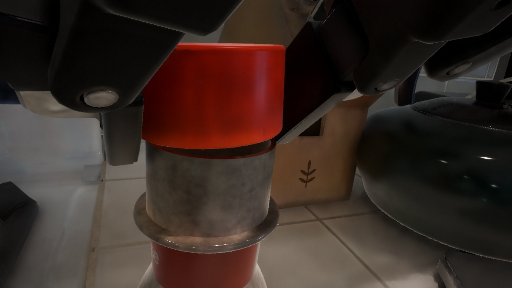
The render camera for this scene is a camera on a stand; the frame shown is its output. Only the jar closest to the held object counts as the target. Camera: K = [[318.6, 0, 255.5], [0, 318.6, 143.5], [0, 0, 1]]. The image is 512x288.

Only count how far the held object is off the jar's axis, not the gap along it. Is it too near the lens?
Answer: No
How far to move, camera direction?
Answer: 2.2 mm toward the camera.
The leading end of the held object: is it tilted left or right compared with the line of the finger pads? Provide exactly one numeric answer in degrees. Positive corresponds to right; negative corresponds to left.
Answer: 1
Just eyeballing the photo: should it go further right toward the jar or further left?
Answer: It should go further right.
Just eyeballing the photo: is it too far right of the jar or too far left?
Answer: It's too far left.
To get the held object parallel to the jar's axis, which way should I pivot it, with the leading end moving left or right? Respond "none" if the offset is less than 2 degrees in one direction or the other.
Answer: Left
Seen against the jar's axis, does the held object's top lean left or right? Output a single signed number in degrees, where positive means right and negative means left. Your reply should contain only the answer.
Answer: -5
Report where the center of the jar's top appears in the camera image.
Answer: (212, 136)
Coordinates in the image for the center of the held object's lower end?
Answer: (210, 126)
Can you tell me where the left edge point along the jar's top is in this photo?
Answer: (146, 132)
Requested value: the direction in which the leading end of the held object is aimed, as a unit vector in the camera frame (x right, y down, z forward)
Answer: [-0.01, 0.95, 0.31]
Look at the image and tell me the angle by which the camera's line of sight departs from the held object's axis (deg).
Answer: 75
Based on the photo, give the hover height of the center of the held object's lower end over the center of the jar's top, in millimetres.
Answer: 2.4
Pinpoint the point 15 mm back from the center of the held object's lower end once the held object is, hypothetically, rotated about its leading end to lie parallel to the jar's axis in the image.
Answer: (213, 75)
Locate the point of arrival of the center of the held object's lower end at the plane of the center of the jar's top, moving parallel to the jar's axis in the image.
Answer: (210, 134)
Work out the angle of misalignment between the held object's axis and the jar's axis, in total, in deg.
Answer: 5
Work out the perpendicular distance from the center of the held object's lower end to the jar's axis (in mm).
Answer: 2.3
